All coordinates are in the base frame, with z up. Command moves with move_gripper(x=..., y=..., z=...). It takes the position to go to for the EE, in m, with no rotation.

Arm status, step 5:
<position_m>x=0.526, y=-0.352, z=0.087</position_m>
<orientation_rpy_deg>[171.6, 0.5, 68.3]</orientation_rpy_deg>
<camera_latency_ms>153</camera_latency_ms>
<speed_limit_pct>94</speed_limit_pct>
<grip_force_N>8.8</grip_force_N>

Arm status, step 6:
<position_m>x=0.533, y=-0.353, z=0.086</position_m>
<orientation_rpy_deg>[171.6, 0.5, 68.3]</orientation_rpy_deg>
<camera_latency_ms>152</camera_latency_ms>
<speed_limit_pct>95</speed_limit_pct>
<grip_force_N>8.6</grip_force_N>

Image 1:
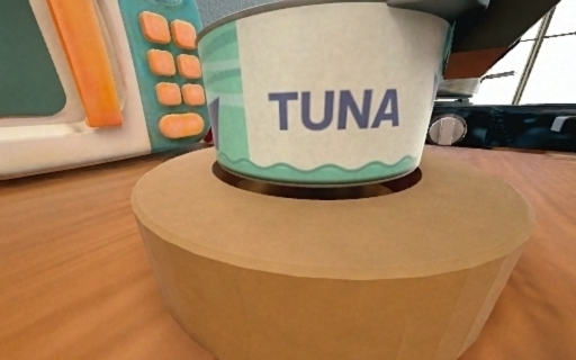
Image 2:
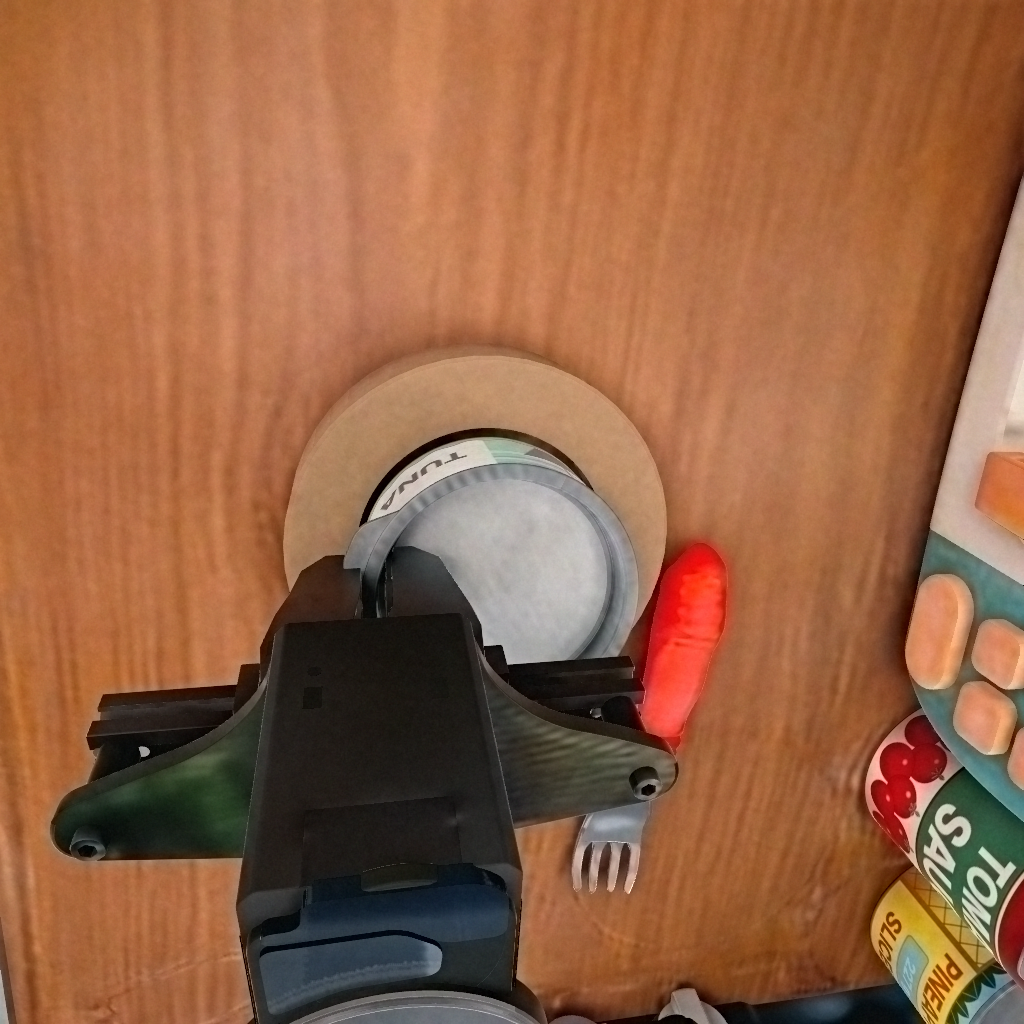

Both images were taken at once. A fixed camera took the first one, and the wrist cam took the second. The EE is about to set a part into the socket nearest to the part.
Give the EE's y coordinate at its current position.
-0.353
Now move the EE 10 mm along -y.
move_gripper(x=0.533, y=-0.363, z=0.086)
